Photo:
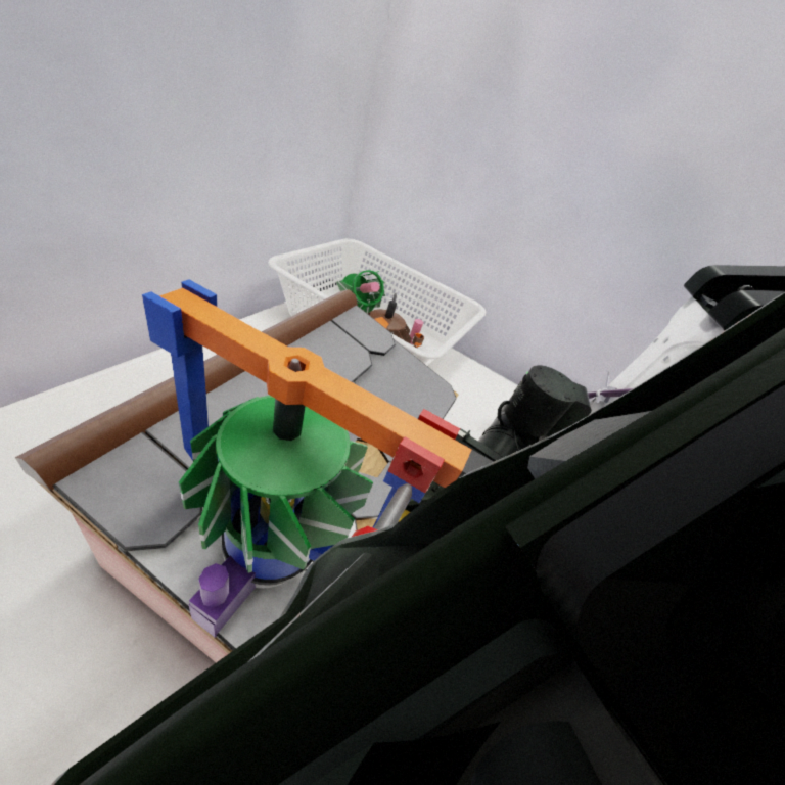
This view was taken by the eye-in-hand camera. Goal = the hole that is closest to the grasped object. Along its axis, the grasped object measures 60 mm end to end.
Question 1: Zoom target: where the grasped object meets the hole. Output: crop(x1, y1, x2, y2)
crop(330, 450, 440, 560)
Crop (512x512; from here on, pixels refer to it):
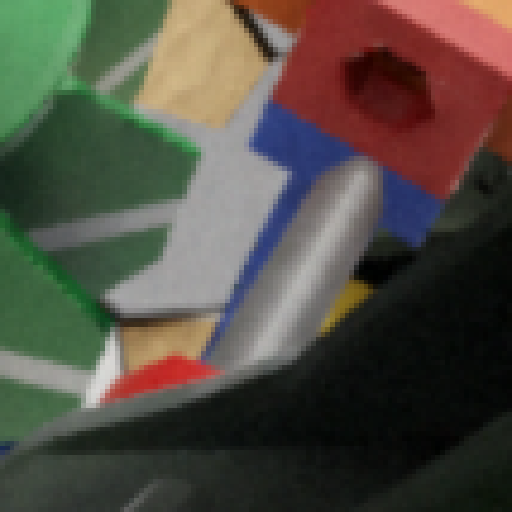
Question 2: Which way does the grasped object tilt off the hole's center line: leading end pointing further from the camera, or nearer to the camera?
Further
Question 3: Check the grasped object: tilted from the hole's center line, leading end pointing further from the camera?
Yes
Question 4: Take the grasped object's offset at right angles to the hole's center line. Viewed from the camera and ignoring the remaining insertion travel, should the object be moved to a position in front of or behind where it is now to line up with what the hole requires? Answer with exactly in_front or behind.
in_front
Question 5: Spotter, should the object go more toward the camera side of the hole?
Yes
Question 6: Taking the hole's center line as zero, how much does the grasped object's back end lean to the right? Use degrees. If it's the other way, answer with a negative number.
0
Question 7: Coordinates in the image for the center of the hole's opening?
(386, 89)
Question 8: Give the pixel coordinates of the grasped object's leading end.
(364, 172)
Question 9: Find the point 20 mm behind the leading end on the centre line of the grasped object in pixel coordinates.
(274, 327)
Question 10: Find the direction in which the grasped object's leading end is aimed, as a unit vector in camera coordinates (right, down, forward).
[0.36, -0.36, 0.86]
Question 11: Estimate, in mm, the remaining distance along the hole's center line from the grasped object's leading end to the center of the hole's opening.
6.4 mm
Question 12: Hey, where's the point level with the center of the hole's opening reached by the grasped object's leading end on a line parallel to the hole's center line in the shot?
(394, 121)
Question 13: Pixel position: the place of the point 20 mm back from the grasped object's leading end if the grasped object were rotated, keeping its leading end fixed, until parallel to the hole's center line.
(256, 356)
